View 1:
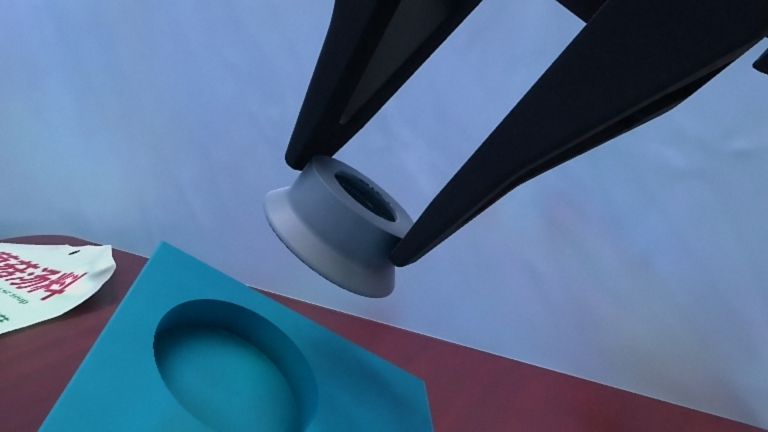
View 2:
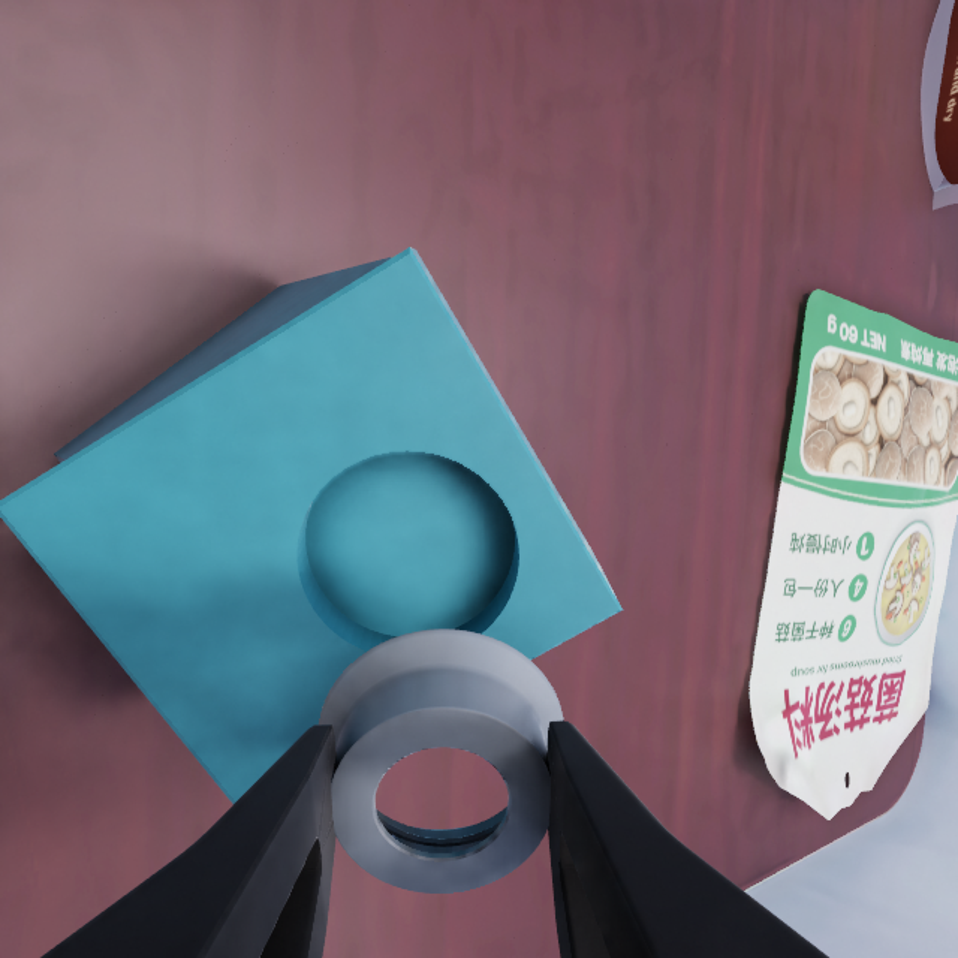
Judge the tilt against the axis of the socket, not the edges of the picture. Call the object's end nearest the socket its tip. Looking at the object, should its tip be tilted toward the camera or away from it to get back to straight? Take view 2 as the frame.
away
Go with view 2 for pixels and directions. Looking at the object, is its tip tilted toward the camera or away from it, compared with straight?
toward
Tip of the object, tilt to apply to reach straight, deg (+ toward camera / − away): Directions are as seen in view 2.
-2°
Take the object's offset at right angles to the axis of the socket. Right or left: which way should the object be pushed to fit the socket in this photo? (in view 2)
It should be pushed to the left.
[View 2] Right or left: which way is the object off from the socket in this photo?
It's off to the right.
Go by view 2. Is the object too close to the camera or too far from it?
Too far
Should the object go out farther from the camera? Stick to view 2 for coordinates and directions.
No
